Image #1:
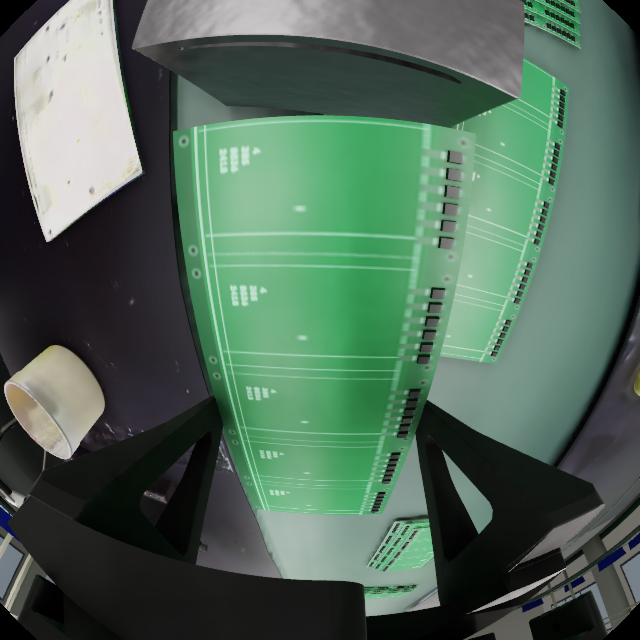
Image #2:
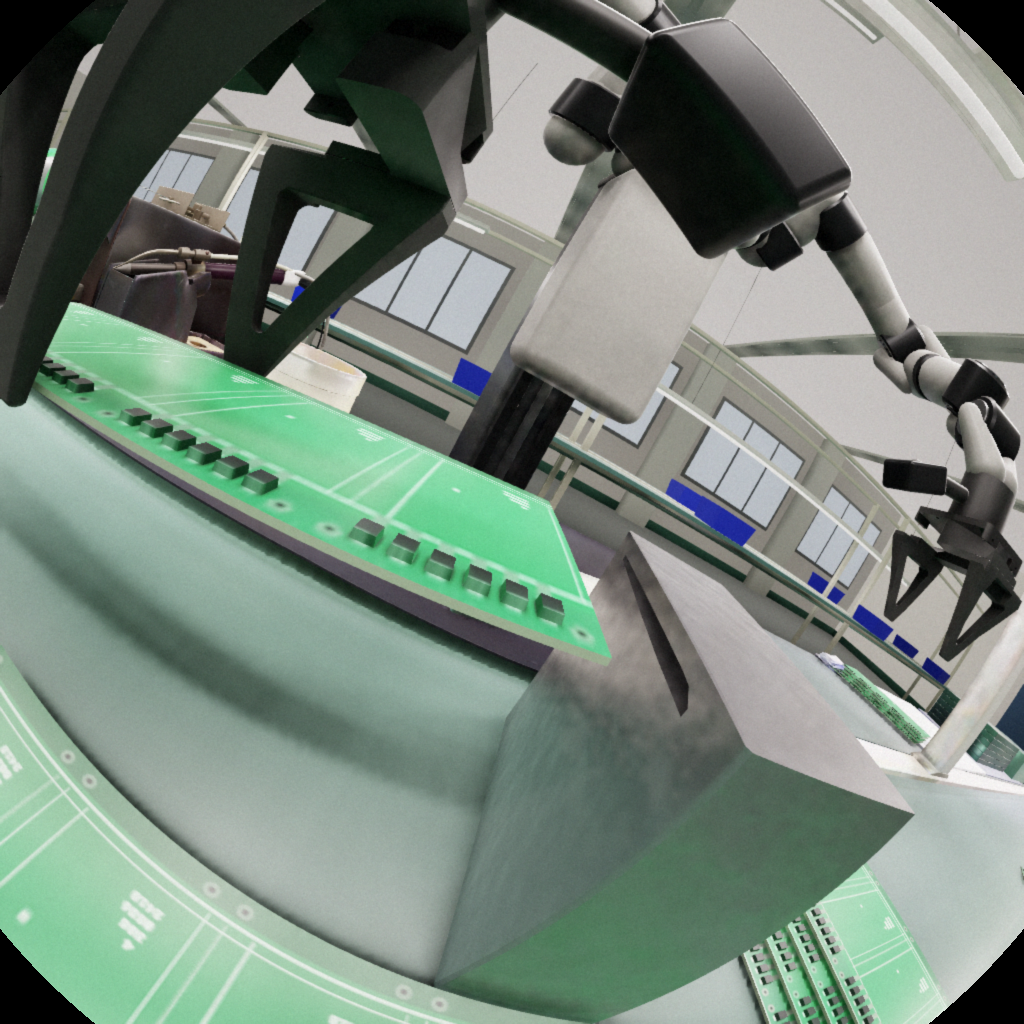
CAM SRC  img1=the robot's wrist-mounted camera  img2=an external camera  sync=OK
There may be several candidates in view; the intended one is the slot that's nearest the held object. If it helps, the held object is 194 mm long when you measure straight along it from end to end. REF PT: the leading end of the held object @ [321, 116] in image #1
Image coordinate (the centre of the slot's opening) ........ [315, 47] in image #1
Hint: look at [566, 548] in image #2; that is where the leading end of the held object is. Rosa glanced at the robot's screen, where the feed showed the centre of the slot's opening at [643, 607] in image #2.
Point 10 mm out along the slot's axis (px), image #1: [308, 77]
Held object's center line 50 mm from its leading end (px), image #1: [319, 298]
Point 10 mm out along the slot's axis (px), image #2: [605, 585]
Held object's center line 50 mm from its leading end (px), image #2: [332, 446]
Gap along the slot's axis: 22.0 mm
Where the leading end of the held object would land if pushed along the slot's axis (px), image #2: [659, 600]
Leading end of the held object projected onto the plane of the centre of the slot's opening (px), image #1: [337, 43]
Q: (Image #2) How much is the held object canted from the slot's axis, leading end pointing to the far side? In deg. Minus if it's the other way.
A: 8
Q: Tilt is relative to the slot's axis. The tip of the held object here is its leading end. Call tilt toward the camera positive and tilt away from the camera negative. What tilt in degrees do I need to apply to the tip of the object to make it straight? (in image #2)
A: +8°
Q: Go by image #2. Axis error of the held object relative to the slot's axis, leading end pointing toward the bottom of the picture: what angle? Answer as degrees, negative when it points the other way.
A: -6
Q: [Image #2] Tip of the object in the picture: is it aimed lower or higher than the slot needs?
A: higher
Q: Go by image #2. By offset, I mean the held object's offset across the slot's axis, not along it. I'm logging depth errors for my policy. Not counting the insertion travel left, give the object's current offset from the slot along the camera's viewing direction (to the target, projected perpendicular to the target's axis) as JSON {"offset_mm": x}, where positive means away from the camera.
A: {"offset_mm": -6.6}
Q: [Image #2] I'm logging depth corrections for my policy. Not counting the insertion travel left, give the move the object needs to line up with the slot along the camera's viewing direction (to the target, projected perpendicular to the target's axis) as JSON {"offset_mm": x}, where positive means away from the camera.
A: {"offset_mm": 6.6}
